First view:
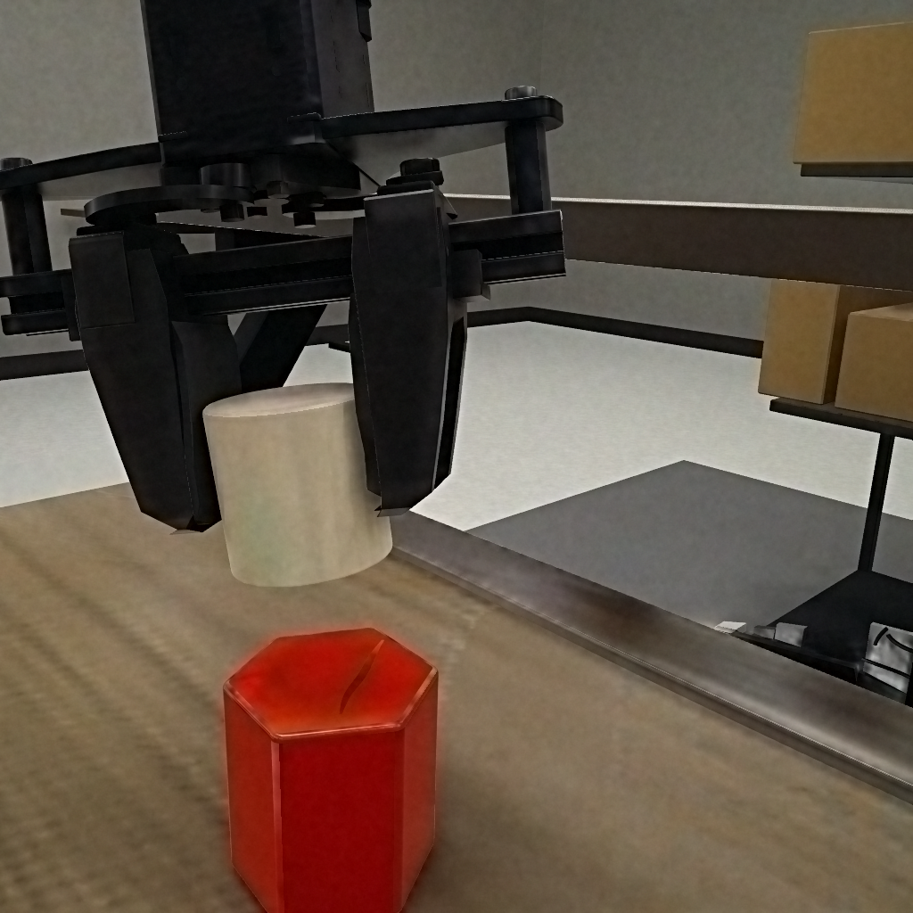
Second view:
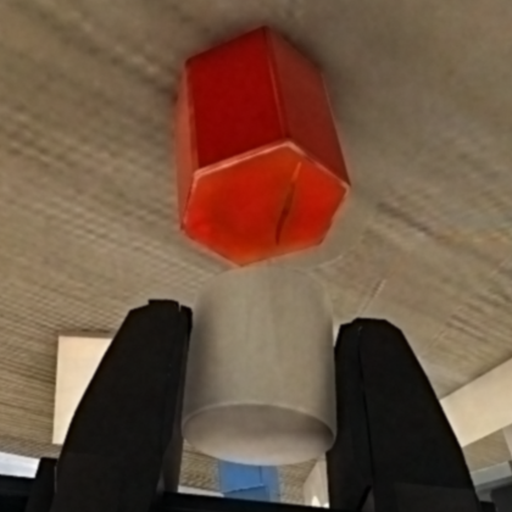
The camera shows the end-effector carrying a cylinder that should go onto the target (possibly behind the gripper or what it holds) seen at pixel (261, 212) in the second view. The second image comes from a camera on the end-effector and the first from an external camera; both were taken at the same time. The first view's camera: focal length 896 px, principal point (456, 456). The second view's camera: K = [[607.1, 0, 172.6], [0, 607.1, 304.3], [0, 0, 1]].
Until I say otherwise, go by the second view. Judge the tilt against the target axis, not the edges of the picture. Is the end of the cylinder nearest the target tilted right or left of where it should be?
right

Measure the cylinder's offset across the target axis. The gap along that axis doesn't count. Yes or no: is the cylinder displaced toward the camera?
No

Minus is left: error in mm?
-3 mm

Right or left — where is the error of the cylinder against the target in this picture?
Left

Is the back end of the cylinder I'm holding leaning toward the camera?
Yes.
